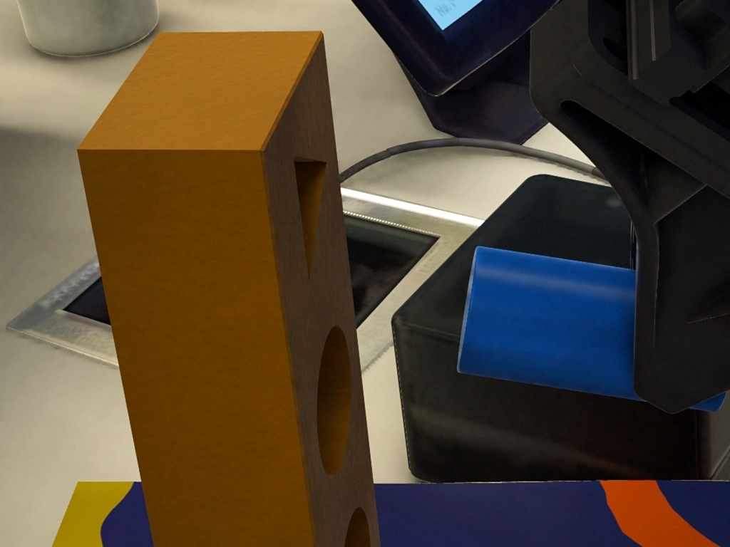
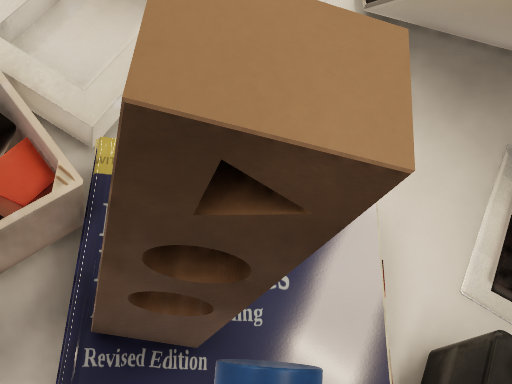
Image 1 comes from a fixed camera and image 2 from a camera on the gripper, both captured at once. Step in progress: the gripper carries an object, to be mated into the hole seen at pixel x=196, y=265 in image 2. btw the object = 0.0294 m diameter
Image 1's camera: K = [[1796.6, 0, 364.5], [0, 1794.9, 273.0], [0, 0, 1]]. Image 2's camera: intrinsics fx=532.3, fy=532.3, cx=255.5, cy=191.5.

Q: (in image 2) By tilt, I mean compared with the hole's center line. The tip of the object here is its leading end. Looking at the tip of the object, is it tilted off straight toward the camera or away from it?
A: Toward

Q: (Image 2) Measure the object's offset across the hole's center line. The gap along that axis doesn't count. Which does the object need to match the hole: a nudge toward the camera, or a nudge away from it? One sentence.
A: It needs a nudge away from the camera.

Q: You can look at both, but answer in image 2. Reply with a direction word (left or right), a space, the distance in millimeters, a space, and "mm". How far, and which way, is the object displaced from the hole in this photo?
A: right 24 mm

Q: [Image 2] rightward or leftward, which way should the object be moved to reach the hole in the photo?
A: leftward

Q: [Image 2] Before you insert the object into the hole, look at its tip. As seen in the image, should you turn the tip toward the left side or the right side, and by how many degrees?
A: The right side, 2.0 degrees

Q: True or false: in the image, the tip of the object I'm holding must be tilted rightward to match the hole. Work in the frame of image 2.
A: True
